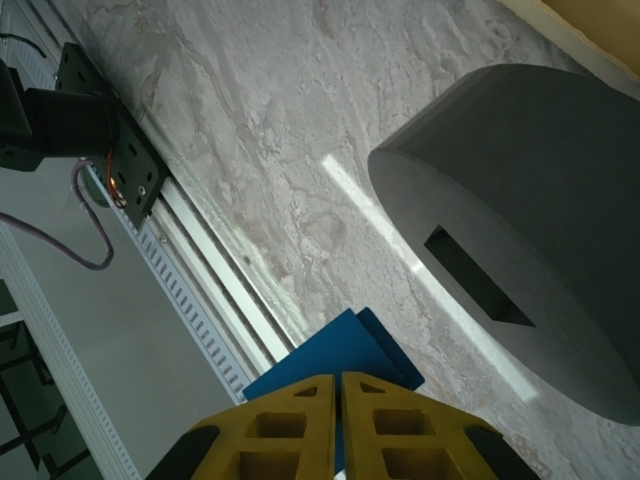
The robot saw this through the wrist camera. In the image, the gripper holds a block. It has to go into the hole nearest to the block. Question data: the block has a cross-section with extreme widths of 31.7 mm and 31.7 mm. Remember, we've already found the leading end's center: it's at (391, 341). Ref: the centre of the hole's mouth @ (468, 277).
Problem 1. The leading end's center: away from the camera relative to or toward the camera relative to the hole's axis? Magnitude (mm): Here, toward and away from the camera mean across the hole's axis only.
Toward, 2 mm
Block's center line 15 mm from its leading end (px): (354, 370)

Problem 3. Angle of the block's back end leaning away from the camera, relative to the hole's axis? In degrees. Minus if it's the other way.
-6.0

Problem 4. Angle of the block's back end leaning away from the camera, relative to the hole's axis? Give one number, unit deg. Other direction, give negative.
-6.0

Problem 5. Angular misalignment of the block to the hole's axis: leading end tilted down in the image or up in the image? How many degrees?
Down, 0.7 deg

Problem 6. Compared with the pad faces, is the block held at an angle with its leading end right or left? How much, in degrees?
Right, 53.0 deg

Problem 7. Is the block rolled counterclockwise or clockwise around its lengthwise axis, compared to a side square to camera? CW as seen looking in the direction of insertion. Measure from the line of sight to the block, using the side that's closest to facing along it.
Clockwise
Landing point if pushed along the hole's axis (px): (469, 277)
